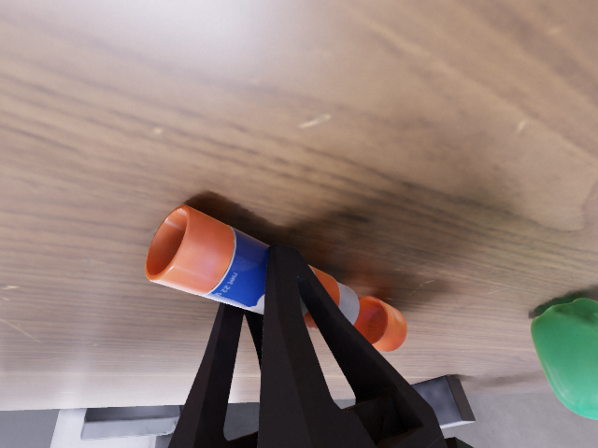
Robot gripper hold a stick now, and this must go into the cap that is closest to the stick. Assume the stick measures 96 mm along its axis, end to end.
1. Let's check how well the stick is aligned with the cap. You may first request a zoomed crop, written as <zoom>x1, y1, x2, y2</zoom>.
<zoom>200, 198, 450, 448</zoom>
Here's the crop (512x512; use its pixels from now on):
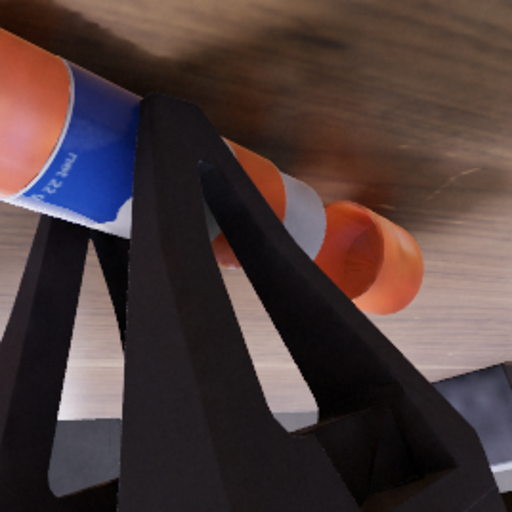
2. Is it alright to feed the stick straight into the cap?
No. Move the stick 1.8 mm to the near side. Then slide it straight in.
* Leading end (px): (285, 227)
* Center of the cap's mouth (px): (338, 249)
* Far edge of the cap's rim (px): (302, 235)
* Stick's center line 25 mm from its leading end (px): (220, 202)
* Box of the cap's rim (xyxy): [299, 203, 380, 298]
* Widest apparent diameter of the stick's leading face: 98 px
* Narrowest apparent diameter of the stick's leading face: 77 px
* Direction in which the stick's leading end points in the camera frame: [0.66, 0.40, 0.63]
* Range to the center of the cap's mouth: 19.0 cm
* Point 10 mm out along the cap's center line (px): (318, 241)
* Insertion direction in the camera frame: [0.65, 0.41, 0.64]
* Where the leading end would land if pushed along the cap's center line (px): (333, 247)
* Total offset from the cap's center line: 1.8 mm
